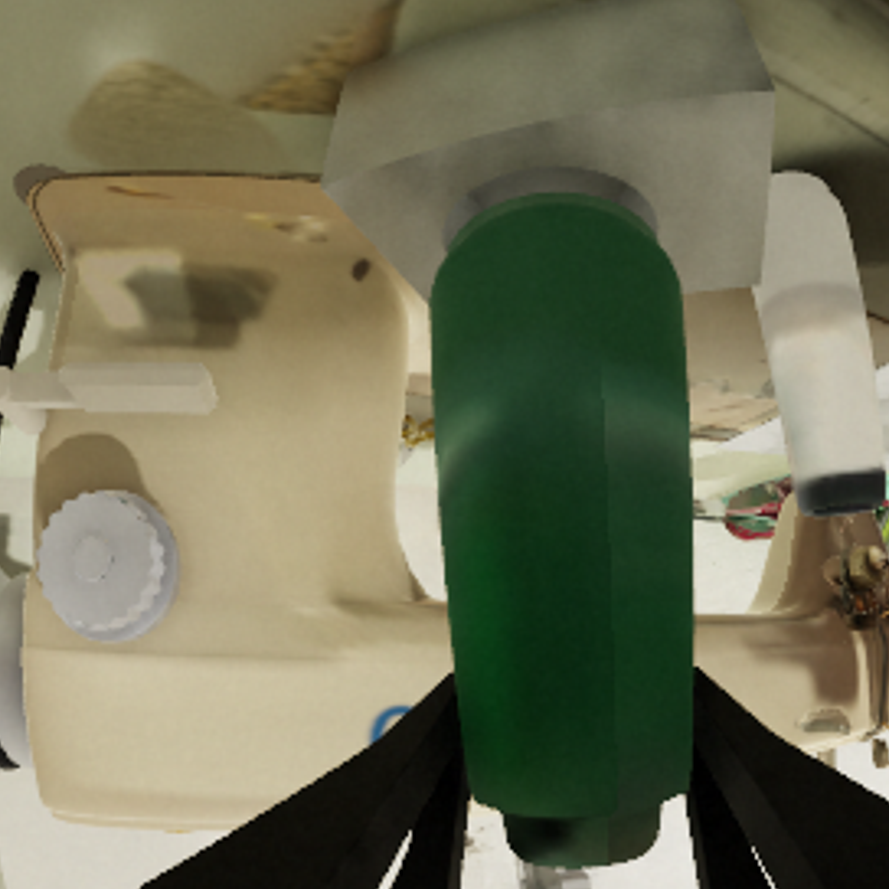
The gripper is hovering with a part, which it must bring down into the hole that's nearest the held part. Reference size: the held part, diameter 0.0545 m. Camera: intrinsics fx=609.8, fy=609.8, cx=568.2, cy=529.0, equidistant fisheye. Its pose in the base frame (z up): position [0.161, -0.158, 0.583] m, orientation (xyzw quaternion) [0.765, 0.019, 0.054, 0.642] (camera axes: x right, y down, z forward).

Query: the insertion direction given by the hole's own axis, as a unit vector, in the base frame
[0.00, 0.00, -1.00]
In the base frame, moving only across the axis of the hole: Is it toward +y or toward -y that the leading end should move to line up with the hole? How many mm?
14.7 mm -y
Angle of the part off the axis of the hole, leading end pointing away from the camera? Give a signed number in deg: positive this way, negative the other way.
+5
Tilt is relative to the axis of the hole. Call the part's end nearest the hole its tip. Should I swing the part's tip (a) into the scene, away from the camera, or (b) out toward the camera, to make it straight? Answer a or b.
b
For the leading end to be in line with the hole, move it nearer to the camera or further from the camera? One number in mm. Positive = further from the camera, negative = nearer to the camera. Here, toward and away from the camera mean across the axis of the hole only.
+14.7
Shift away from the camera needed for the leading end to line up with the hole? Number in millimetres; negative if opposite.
+14.7
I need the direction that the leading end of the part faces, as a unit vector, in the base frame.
[0.02, -0.08, -1.00]
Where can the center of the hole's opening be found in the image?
(550, 238)
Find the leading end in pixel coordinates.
(553, 267)
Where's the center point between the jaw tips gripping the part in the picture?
(574, 694)
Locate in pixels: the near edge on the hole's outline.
(546, 166)
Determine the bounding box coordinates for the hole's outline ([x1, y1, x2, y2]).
[442, 166, 658, 294]
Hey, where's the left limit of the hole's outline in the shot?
(443, 247)
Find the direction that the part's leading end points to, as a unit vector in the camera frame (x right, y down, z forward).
[-0.05, -0.97, 0.25]
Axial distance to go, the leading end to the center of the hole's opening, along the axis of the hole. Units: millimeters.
19.6 mm
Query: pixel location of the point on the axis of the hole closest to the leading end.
(554, 300)
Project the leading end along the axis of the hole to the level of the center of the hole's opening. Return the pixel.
(550, 203)
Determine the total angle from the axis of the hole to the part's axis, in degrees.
5
